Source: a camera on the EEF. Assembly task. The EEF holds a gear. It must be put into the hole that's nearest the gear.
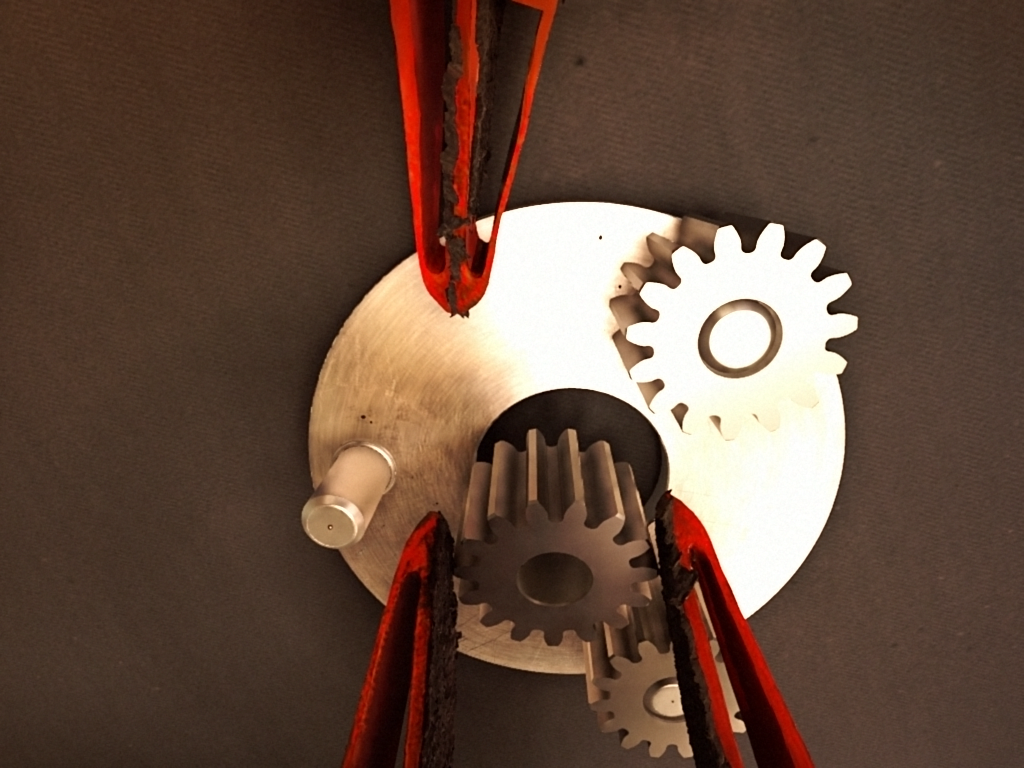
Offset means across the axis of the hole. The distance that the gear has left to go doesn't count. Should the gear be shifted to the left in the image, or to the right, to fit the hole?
It should be shifted to the right.
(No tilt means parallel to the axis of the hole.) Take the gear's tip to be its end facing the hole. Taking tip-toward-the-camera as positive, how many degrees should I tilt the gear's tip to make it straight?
-7 degrees
